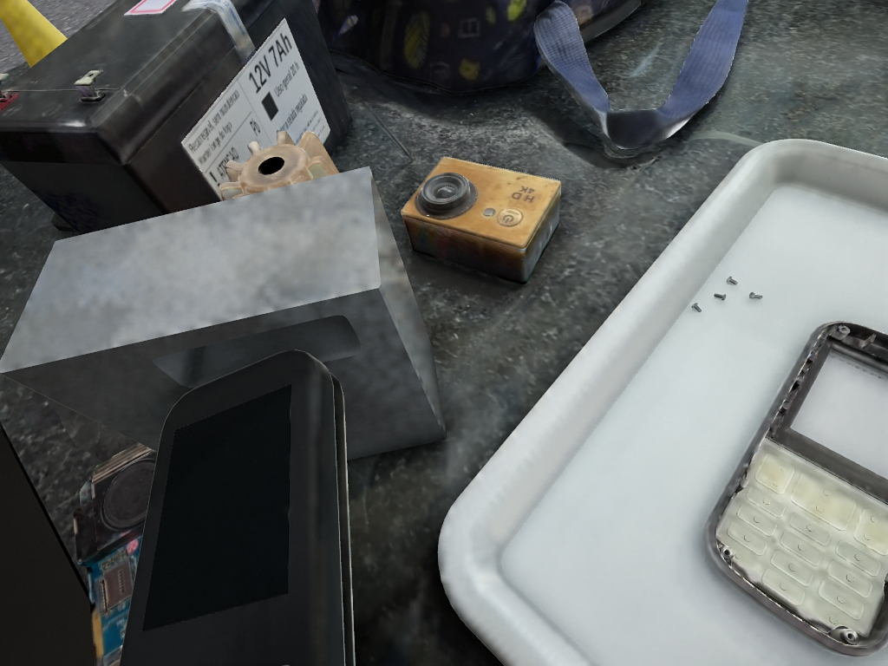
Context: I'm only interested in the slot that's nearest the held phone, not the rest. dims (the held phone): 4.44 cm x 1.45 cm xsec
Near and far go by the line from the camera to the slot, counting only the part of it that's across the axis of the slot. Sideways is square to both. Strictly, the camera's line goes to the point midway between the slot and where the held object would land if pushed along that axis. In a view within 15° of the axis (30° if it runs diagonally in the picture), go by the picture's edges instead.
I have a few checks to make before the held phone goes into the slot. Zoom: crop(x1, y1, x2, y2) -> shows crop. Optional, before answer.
crop(20, 156, 530, 666)
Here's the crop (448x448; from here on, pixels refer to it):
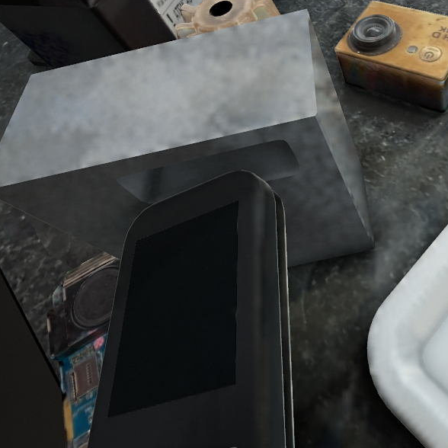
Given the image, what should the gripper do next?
Turn the held phone 13° clockwise, as seen from its rear end. Move the held phone 7.0 mm towards the camera. Then push it straight in.
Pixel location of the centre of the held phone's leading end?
(207,195)
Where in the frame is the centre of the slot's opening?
(211,174)
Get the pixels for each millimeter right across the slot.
3.9
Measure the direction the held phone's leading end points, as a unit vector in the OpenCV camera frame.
[-0.17, -0.81, 0.56]
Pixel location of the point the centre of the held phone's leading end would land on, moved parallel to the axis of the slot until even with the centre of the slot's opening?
(208,187)
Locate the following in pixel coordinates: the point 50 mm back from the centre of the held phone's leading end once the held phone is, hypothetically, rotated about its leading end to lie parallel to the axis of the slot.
(188,401)
